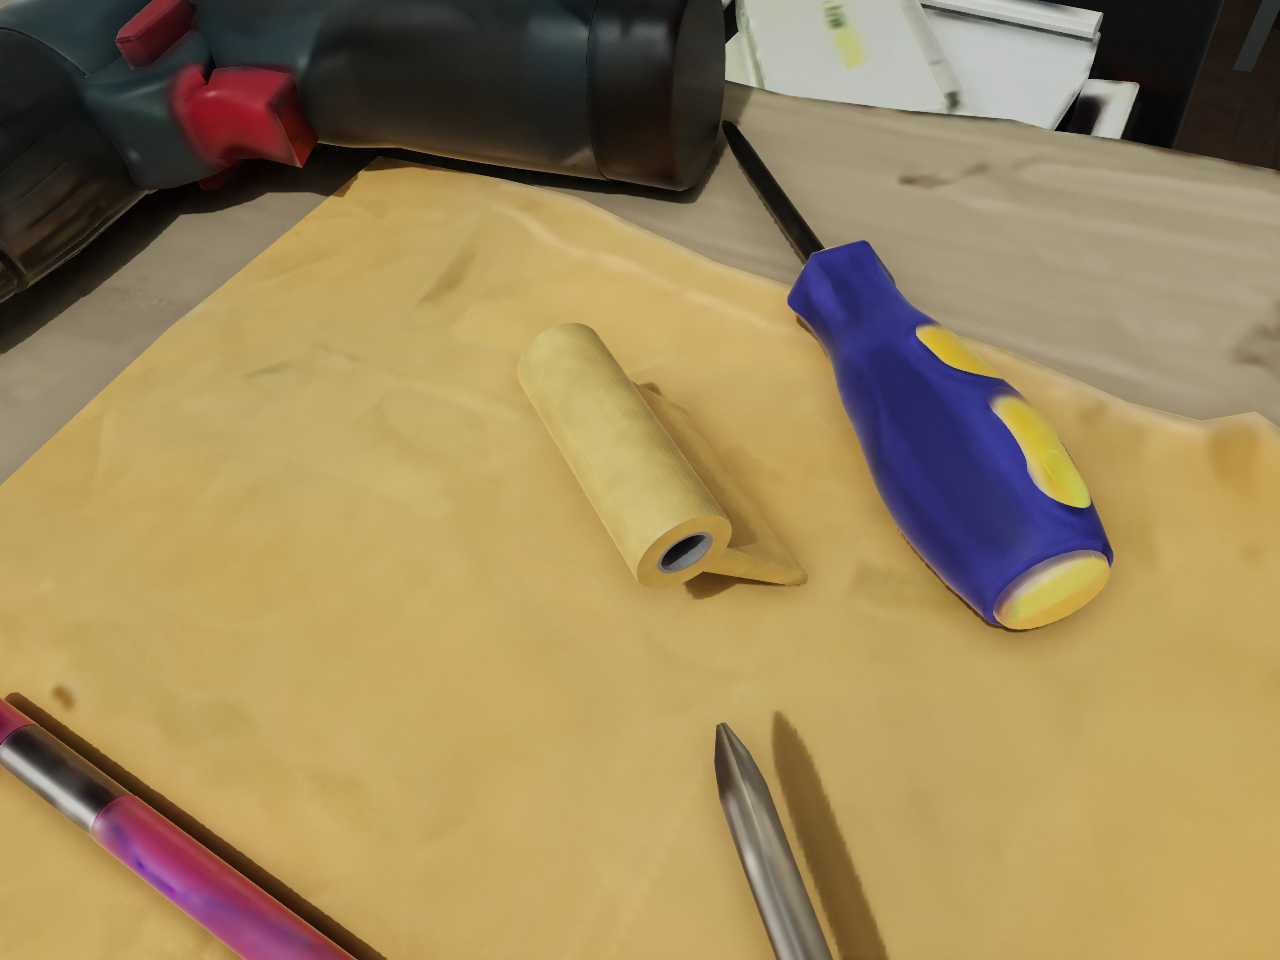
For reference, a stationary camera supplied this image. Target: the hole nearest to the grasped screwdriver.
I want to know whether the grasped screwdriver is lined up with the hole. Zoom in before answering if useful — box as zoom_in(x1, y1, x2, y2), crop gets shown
zoom_in(380, 400, 940, 960)
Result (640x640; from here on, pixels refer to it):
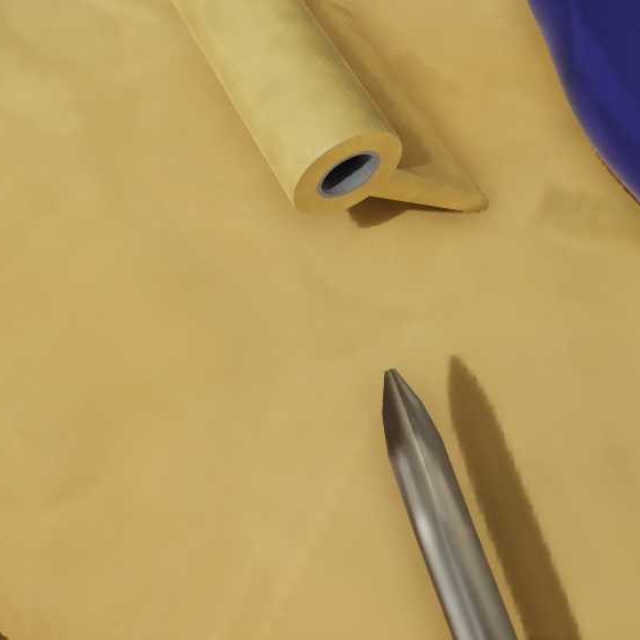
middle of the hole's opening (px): (348, 174)
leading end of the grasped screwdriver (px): (389, 370)
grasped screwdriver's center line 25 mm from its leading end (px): (477, 628)
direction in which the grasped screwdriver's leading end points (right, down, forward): [-0.28, -0.83, 0.48]
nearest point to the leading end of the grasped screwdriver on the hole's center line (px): (460, 347)
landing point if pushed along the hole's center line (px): (281, 187)

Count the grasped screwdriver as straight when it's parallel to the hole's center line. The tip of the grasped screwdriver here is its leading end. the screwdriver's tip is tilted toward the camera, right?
yes

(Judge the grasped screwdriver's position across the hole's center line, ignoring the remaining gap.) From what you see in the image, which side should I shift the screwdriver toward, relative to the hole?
The right

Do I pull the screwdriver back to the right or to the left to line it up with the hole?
right

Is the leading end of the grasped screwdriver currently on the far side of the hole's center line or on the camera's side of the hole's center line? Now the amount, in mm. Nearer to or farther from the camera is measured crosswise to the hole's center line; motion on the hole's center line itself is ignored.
camera's side, 6.1 mm

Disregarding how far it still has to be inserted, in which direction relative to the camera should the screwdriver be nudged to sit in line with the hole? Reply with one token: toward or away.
away

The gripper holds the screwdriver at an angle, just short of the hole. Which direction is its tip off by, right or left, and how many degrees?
Right, 12 degrees
